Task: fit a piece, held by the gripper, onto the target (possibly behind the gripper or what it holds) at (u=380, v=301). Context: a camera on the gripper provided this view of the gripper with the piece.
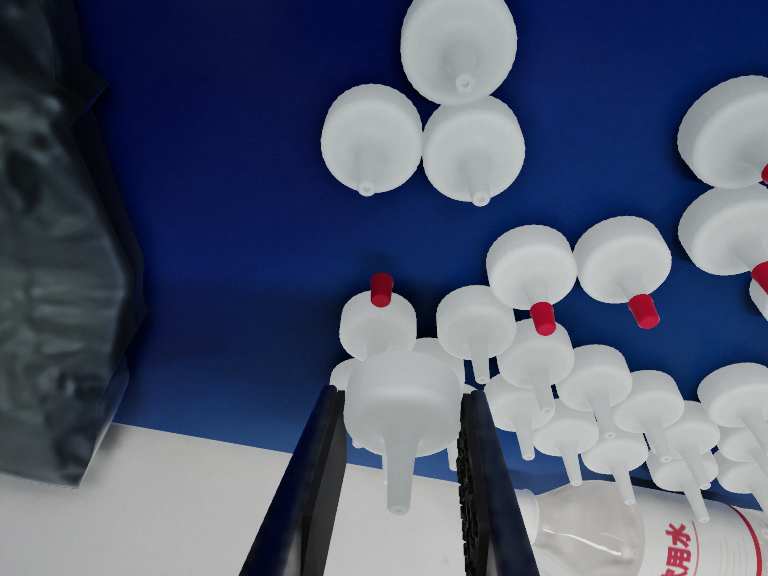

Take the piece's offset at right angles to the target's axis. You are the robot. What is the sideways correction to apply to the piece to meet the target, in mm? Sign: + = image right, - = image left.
-8 mm
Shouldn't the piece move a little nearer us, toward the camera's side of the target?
Yes
